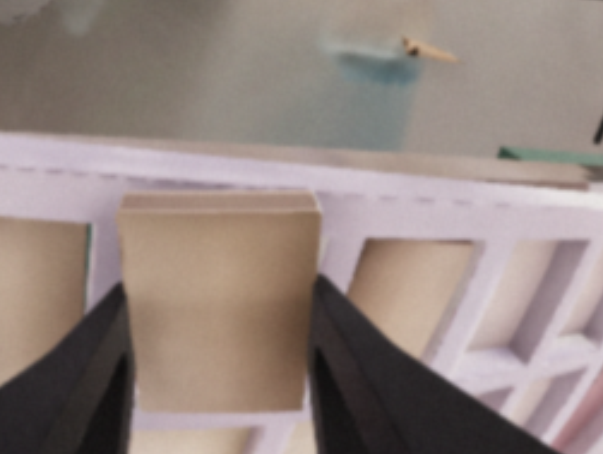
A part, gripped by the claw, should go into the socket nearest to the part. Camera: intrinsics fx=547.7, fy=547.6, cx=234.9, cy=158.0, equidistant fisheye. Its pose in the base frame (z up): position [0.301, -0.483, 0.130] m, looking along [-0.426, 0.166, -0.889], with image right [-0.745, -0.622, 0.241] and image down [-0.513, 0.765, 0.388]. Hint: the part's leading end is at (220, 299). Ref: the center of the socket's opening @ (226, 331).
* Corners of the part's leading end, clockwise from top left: (124, 190), (314, 189), (298, 383), (145, 383)
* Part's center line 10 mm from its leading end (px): (220, 328)
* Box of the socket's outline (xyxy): [133, 227, 331, 409]
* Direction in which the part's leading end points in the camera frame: [-0.02, -0.36, 0.93]
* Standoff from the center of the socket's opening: 7 mm
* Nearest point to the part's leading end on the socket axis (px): (232, 350)
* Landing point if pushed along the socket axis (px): (213, 281)
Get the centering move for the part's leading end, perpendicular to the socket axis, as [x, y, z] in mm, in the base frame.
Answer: [-12.2, 10.4, 0.0]
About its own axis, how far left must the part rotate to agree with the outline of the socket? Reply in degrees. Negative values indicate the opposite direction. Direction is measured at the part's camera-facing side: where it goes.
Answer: -11.2
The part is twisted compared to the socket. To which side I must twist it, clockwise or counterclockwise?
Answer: Clockwise
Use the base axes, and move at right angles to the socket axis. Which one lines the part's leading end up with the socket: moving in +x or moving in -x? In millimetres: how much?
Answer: -x, 12 mm
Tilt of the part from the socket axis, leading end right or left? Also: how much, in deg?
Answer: Right, 11.8°
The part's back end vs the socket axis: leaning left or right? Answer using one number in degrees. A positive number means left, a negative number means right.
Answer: 11.8
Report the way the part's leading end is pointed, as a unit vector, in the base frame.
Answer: [-0.20, -0.11, -0.97]
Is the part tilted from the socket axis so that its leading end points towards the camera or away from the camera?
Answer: Away
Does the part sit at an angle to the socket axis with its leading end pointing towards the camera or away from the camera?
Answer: Away
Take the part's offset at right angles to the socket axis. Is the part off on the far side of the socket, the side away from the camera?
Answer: No
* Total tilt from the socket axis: 13.1°
